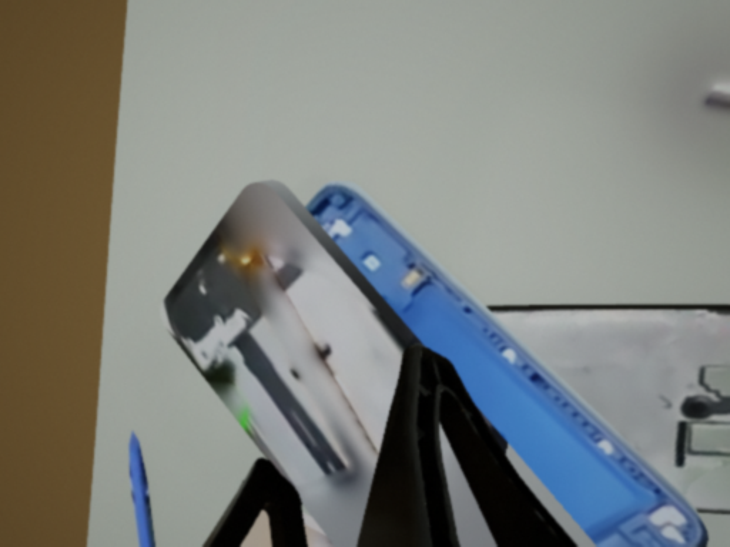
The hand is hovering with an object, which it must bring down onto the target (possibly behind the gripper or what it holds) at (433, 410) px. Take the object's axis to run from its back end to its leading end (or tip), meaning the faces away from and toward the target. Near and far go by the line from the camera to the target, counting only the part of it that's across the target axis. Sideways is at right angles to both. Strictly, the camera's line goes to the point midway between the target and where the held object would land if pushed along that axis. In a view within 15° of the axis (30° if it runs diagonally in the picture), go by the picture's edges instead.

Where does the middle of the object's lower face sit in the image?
(355, 422)
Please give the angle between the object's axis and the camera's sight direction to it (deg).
43
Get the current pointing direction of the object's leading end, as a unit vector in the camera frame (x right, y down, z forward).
[0.42, -0.28, 0.87]
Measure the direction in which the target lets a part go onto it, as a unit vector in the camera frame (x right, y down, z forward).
[0.33, -0.16, 0.93]
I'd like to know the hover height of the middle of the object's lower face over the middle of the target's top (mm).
30
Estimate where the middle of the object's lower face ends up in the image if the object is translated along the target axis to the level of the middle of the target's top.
(382, 385)
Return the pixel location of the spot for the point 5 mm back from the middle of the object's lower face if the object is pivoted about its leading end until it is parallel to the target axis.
(349, 429)
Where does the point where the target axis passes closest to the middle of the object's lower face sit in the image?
(415, 452)
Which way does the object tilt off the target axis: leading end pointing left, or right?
Right
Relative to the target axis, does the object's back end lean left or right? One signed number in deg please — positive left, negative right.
2
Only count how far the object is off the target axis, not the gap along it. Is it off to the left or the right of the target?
left
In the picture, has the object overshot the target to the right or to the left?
It has overshot to the left.
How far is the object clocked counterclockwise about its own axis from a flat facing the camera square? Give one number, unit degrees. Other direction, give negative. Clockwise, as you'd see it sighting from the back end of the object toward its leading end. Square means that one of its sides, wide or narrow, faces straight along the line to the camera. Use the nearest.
-13
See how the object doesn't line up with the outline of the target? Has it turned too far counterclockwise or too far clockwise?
clockwise
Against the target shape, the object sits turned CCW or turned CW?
CW
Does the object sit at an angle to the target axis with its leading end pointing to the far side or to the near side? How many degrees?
9 degrees to the near side
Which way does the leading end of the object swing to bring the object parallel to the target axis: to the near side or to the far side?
Far side
